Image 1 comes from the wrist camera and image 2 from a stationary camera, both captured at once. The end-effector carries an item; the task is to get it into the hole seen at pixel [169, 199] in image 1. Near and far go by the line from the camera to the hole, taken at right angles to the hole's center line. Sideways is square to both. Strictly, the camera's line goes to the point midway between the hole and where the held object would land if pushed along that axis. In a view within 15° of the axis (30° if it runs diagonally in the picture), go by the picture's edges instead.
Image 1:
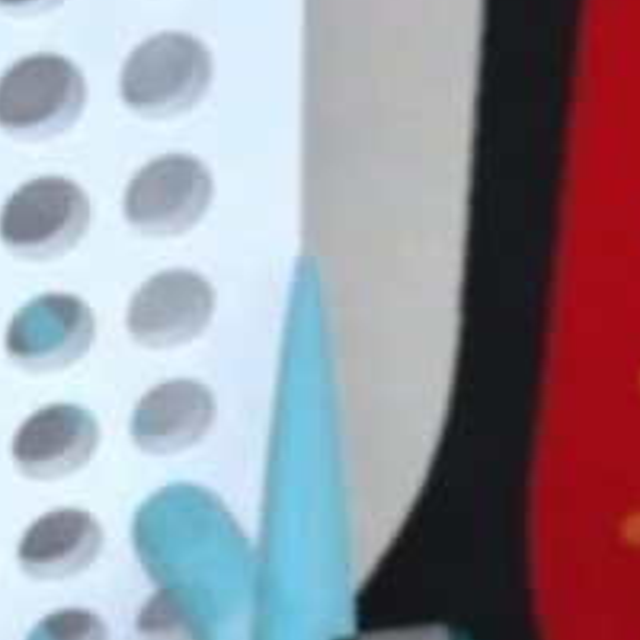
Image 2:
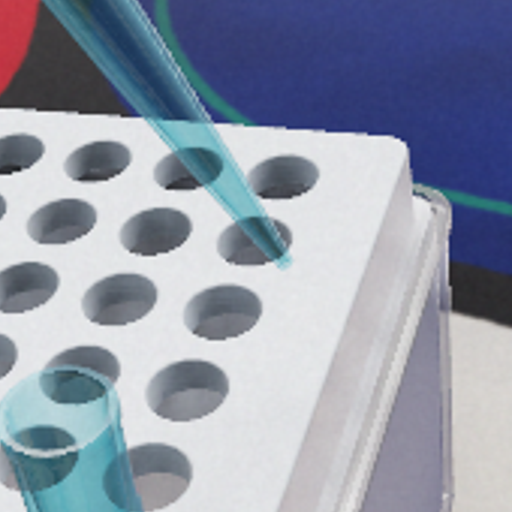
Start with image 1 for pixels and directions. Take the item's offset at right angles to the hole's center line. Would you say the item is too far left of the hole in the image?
No
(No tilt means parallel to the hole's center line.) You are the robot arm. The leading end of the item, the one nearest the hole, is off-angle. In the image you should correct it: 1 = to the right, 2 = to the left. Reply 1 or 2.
2
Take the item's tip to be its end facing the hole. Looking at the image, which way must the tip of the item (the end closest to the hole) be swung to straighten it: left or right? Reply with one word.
left
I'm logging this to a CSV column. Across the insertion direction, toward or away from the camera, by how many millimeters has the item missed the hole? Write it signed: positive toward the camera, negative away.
-7
